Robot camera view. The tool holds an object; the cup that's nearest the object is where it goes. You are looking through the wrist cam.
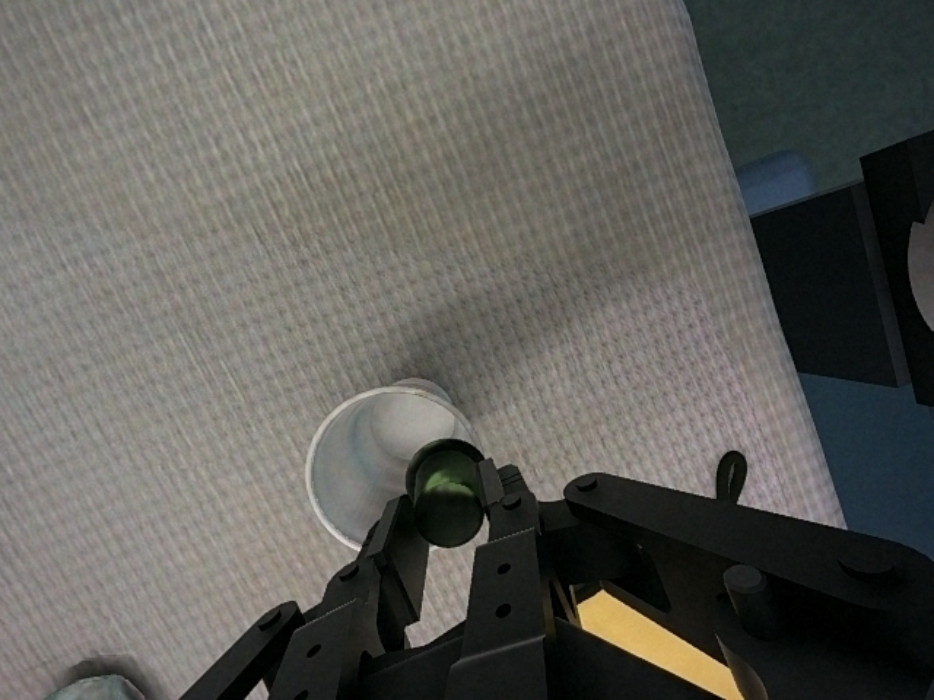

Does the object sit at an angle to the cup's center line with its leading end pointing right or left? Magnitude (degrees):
0 degrees
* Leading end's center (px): (448, 479)
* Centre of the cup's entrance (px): (396, 475)
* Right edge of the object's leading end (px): (490, 484)
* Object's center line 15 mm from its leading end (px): (448, 496)
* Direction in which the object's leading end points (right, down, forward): [-0.06, -0.09, 0.99]
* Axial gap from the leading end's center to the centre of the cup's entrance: 0.4 cm
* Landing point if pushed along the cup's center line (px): (448, 475)
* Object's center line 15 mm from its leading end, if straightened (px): (448, 496)
